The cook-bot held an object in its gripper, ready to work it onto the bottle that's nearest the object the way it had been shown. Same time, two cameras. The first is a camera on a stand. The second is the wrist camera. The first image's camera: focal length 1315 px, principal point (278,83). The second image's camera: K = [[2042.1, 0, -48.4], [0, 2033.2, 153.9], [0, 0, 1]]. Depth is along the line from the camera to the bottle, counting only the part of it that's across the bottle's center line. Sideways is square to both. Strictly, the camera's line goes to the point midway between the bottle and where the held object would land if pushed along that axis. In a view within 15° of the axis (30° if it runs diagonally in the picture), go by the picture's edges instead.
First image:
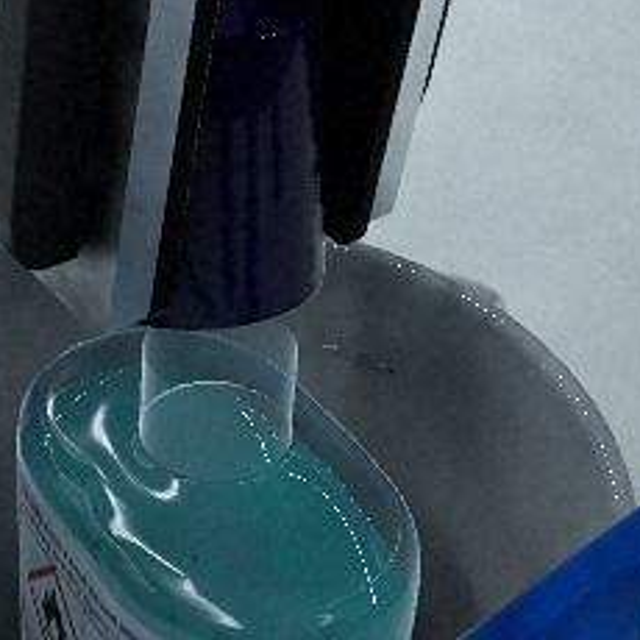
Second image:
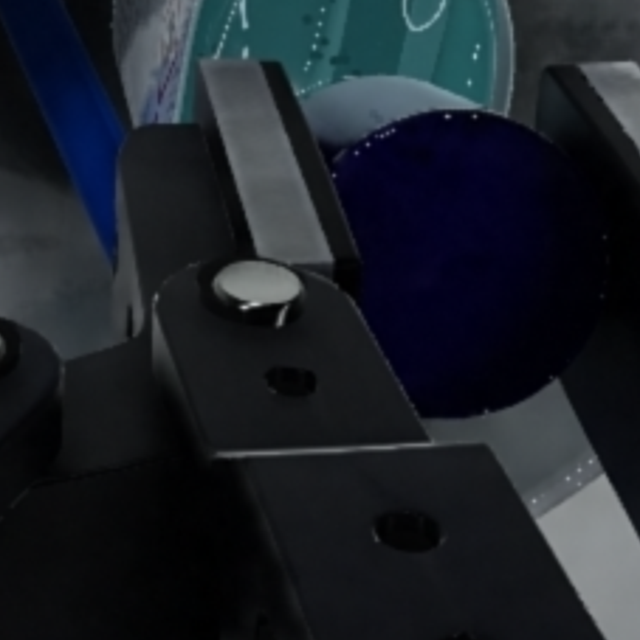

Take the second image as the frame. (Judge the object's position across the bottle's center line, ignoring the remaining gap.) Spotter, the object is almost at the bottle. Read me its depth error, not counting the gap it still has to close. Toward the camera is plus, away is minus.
+2 mm
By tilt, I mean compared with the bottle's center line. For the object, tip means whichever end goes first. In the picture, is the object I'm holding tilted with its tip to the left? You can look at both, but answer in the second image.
Yes
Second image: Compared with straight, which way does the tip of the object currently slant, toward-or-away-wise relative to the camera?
Away from the camera
